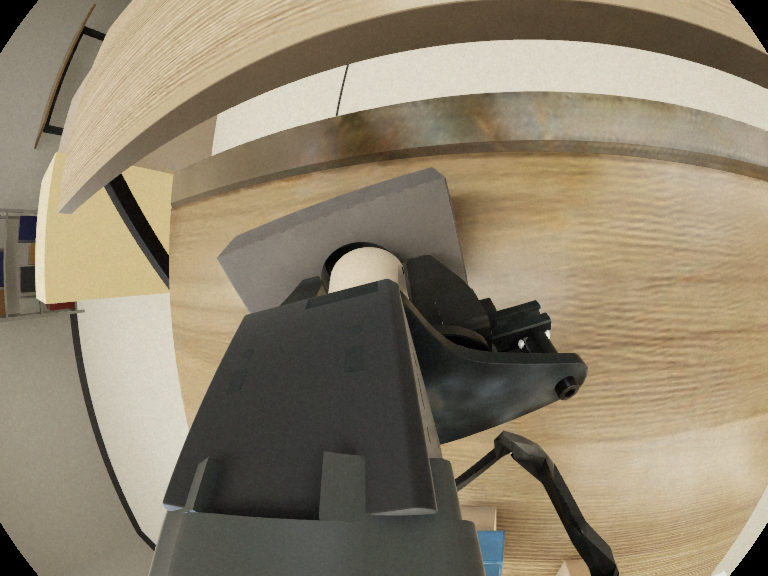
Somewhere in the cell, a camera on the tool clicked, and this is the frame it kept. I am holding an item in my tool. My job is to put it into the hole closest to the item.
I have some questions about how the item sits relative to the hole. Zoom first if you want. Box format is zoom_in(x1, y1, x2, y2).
zoom_in(300, 170, 450, 320)
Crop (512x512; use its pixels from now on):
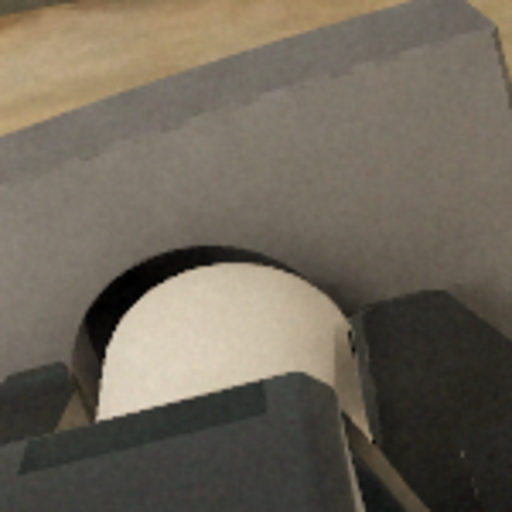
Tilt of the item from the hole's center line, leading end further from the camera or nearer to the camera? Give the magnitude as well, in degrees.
1° nearer
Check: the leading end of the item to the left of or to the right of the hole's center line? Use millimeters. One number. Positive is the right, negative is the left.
3
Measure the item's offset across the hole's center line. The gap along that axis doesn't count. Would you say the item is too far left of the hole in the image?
No
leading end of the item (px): (232, 376)
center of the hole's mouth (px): (208, 370)
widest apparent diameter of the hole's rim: 273 px
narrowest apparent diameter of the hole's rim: 233 px
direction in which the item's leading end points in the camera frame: [-0.07, -0.53, 0.84]
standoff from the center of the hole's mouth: 2 mm
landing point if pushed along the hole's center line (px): (232, 368)
